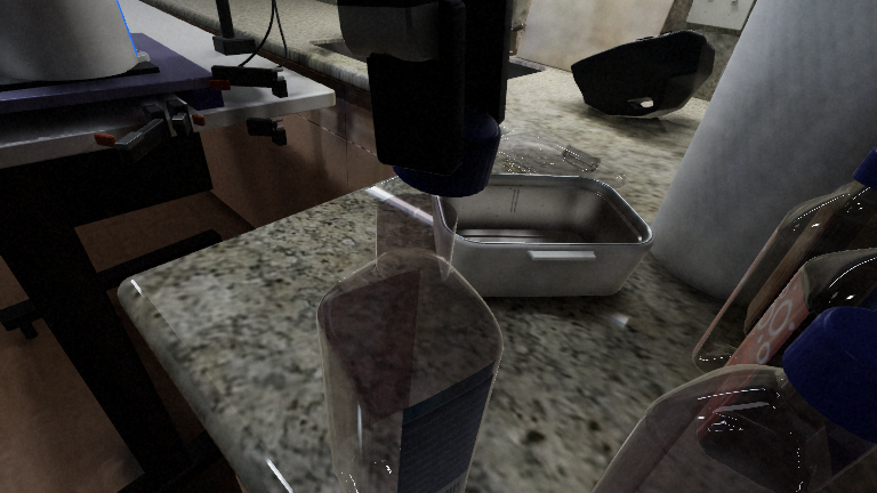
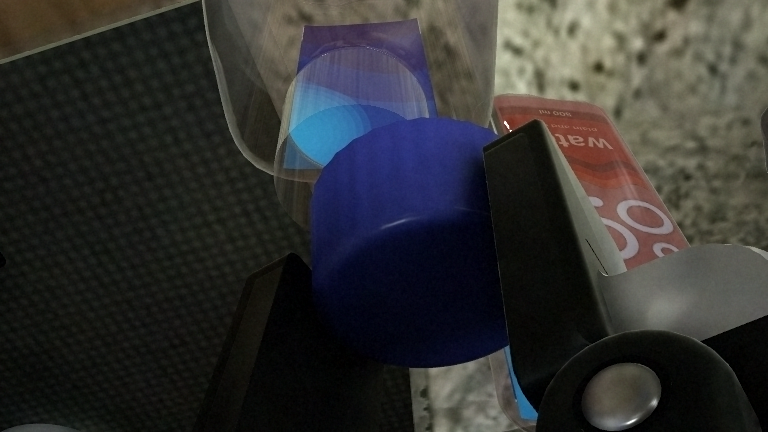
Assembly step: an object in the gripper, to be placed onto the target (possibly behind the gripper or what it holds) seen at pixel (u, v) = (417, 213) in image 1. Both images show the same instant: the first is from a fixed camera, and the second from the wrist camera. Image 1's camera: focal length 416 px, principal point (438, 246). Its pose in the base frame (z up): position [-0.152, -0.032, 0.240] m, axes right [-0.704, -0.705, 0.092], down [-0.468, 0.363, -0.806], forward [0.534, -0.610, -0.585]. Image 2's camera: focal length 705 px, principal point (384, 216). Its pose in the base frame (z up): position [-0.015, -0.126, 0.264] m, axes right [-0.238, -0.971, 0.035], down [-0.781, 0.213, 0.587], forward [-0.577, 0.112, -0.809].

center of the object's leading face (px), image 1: (440, 168)
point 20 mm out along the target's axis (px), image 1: (421, 153)
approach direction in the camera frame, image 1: [-0.09, 0.81, 0.59]
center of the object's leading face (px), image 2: (422, 208)
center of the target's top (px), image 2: (356, 179)
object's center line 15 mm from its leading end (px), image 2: (435, 291)
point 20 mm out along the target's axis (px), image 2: (357, 261)
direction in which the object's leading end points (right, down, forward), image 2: [-0.06, -0.69, 0.72]
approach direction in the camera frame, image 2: [-0.04, -0.59, 0.81]
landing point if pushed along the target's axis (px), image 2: (415, 161)
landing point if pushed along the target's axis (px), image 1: (437, 203)

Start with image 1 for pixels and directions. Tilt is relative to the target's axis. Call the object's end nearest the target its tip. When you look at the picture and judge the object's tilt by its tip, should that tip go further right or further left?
The tip should go further right.

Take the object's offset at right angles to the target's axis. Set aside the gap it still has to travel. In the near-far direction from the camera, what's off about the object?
It's too far from the camera.

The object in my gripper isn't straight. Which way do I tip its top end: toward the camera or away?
Away from the camera.

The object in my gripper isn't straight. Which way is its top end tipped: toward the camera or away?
Toward the camera.
